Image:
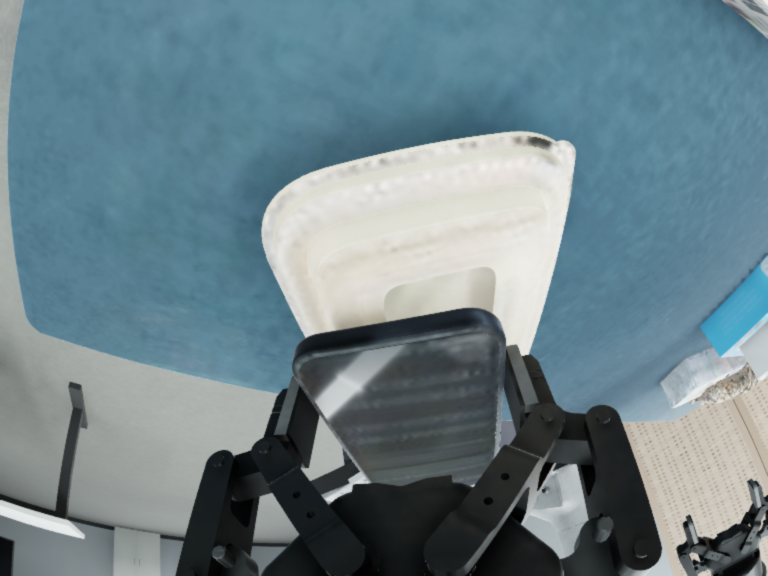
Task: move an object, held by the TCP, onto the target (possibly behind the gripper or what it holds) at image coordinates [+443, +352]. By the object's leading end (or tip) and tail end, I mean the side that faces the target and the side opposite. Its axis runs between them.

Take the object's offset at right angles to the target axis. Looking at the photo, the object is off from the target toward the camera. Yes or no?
No

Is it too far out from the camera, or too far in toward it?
Too far out from the camera, 30.2 mm.

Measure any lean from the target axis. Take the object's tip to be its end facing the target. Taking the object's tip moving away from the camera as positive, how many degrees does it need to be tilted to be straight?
-8.0°

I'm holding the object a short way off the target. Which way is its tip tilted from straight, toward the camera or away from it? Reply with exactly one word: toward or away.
away

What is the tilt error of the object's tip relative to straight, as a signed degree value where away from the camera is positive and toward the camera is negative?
+8.0°

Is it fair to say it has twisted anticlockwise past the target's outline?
Yes

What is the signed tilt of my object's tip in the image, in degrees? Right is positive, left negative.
6.6°

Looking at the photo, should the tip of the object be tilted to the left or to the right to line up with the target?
To the left.

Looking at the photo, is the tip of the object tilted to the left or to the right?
To the right.

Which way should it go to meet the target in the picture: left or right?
Right

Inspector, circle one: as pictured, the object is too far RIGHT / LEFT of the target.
Left

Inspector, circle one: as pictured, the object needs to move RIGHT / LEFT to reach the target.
Right
